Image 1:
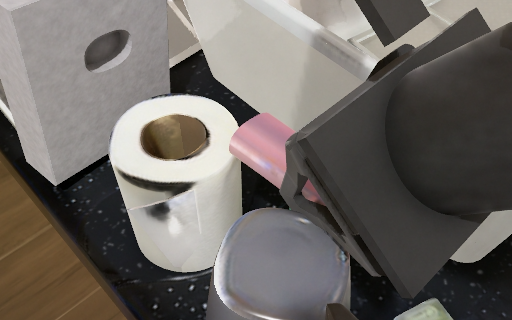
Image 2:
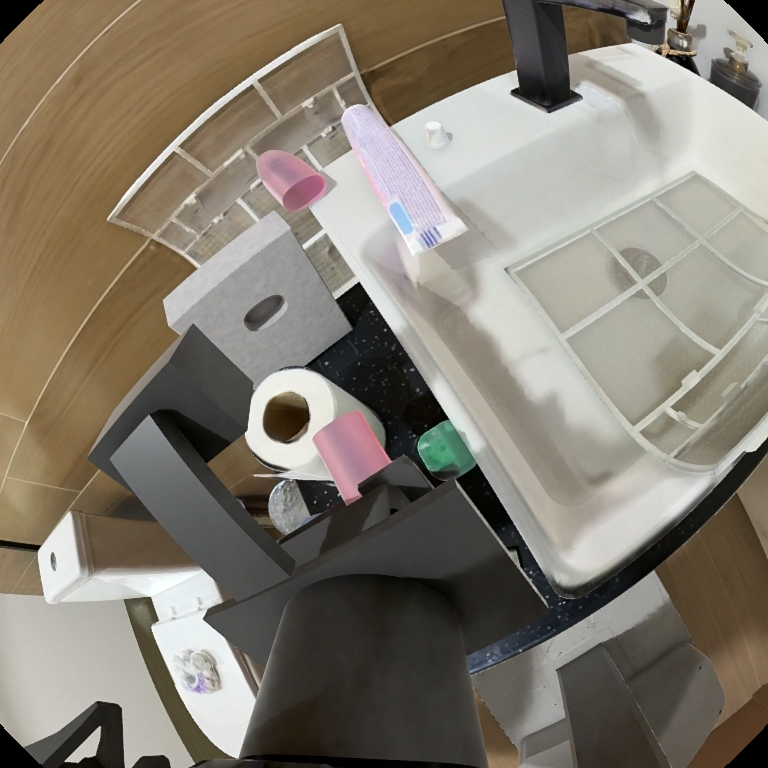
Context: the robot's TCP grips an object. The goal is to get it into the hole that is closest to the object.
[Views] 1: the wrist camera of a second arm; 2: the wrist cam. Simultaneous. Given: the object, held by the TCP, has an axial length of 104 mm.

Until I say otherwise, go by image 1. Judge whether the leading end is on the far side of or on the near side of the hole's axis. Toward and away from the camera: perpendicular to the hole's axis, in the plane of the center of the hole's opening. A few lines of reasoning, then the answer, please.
Image 1: leading end at (250, 133), hole at (109, 51)
Image 2: leading end at (337, 428), hole at (265, 313)
Let g be the gap along the axis, d the offset away from image 1's camera, and s the offset downward in image 1
s ≈ -3.9 mm
In image 1 it looks 88.4 mm out along the axis: 0.73 g + 0.69 d = 88.4
In image 2 it looks 0.2 mm across the axis (right is positive): 0.77 d - 0.64 s = 0.2
Solving: g = 123.9 mm, d = -3.0 mm
=> near side

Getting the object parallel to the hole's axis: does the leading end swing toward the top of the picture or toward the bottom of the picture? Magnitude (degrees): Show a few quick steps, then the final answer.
Leading end at (250, 133)
20 mm back along its center line: (276, 151)
If it were straight, that would be at (277, 150)
The difference has a component of 1.7 px toward the bottom of the picture
At about 1.8 px/mm, that's 1.7 / 1.8 = 0.9 mm
Its back end leans asin(0.9 / 20) = 3° that way, so its leading end points toward the top of the picture
=> down, 3°

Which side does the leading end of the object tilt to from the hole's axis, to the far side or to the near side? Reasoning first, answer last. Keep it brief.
If it were straight, the object would be seen about 64° from end-on
It's seen about 61° from end-on
Its back end leans 64 - 61 = 3° to the near side, so its leading end points to the far side
=> far side

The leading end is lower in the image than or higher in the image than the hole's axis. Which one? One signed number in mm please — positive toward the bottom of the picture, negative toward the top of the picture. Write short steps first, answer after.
Leading end at (250, 133), hole at (109, 51)
Gap along the axis ≈ 124.4 mm
Pushed straight in, it lands at (109, 44)
Its miss has a component of 5.8 px toward the top of the picture
Scale that way ≈ 1.49 px/mm
Offset = 5.8 / 1.49 = 3.9 mm
=> -3.9
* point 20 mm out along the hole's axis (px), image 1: (128, 63)
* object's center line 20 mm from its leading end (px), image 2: (352, 455)
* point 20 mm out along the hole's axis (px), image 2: (274, 328)
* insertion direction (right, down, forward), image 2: [-0.55, -0.69, 0.47]
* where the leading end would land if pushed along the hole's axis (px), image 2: (263, 309)
